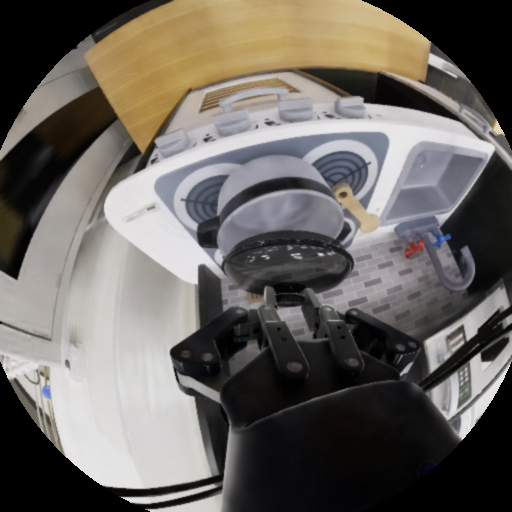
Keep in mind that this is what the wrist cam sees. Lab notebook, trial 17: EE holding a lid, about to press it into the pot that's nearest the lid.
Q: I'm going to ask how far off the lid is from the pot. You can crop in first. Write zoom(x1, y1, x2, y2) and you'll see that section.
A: zoom(150, 120, 370, 340)
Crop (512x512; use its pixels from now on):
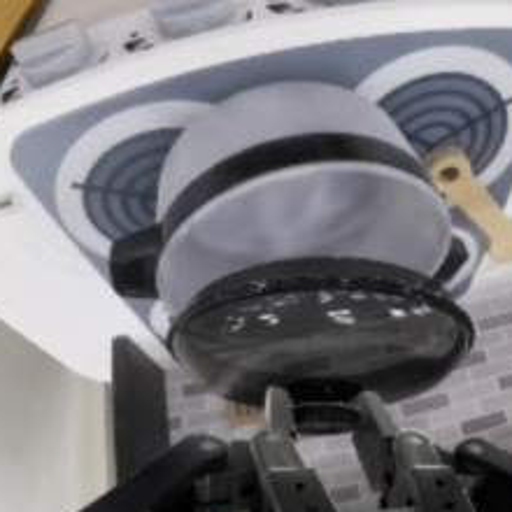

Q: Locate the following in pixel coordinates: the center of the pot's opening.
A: [310, 278]

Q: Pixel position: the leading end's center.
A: [320, 332]

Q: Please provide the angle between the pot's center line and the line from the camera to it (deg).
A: 59.0°

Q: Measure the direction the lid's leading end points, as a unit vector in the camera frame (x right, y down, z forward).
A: [0.05, -0.90, 0.44]

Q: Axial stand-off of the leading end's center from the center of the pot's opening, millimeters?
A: 21.9 mm

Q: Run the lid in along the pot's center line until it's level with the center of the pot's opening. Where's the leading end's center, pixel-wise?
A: [309, 286]

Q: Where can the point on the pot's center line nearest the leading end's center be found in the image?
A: [322, 325]

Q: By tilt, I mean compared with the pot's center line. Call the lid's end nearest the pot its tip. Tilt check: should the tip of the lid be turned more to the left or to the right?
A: left

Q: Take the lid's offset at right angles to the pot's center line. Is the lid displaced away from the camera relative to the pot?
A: Yes

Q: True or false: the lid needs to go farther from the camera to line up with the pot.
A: False

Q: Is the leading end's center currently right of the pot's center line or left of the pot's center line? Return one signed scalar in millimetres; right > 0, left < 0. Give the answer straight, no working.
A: -1.3
